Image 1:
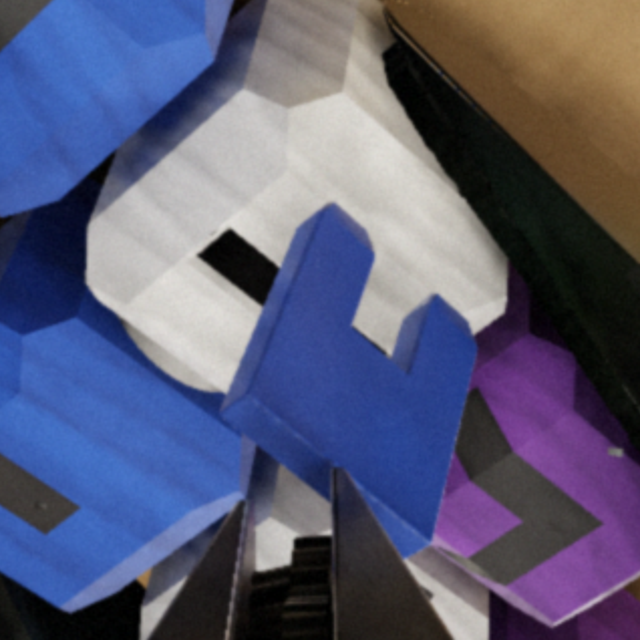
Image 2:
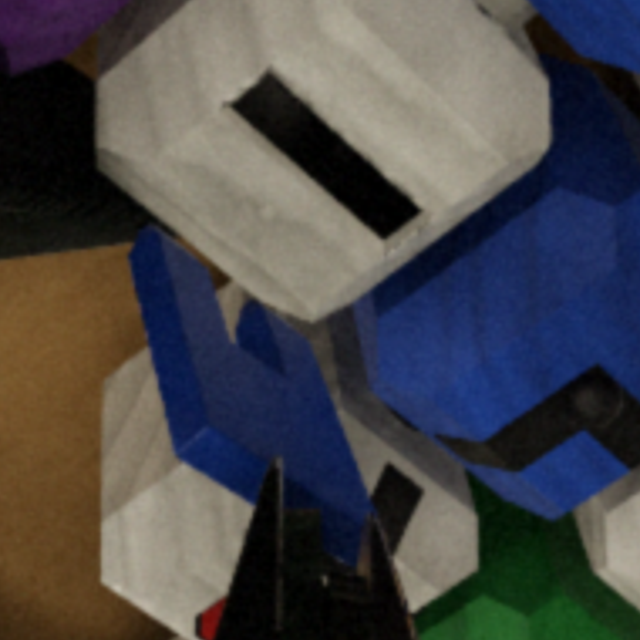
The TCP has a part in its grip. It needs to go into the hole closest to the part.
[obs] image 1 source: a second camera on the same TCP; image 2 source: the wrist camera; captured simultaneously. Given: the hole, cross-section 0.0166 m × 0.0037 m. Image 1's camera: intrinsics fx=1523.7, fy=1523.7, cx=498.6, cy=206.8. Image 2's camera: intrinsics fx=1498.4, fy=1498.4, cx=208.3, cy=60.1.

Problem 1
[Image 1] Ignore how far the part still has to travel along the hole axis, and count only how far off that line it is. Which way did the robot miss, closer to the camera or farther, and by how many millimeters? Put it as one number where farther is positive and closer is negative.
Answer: -8.4 mm
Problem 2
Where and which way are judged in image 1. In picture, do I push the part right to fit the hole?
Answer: No
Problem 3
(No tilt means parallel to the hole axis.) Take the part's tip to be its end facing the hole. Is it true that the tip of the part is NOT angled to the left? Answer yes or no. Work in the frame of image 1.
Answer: yes
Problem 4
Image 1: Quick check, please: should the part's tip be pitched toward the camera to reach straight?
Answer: No
